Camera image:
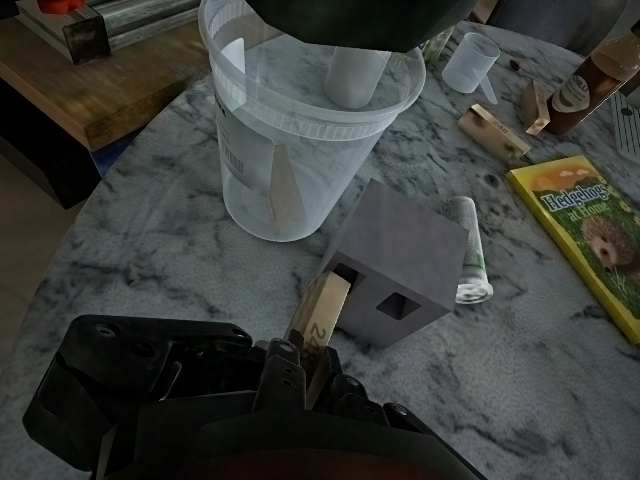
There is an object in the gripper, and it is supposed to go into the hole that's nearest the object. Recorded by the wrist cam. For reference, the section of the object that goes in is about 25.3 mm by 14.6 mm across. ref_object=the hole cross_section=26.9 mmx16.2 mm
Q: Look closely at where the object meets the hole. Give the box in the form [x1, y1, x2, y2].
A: [240, 220, 400, 380]
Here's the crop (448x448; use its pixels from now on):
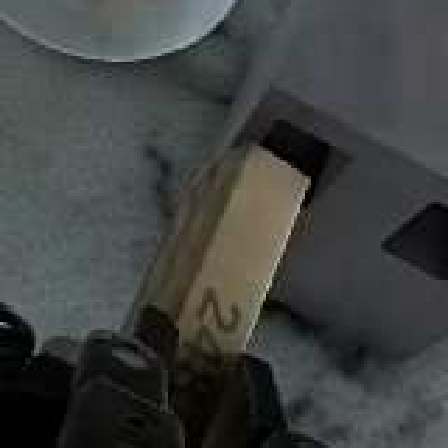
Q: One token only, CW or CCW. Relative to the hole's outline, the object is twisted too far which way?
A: CW
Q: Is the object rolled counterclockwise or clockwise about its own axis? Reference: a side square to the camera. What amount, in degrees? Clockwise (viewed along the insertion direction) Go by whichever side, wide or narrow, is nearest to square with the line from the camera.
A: 21° clockwise
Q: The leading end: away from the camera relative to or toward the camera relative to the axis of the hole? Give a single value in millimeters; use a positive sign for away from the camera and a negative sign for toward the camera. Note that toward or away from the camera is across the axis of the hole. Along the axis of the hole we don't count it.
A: 0
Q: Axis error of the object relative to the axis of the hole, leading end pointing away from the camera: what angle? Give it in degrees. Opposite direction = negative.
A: -6
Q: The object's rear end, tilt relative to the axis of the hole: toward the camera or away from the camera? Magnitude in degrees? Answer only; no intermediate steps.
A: 6° away
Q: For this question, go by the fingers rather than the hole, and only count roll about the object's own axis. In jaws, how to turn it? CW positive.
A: -14°
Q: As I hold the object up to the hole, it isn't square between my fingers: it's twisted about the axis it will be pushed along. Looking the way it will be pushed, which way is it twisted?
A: Clockwise
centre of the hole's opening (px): (293, 165)
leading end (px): (251, 171)
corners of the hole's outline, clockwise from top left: (279, 117), (355, 157), (306, 209), (238, 173)
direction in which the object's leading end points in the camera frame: [0.39, -0.79, 0.48]
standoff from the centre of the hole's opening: 5 mm
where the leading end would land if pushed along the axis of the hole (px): (260, 149)
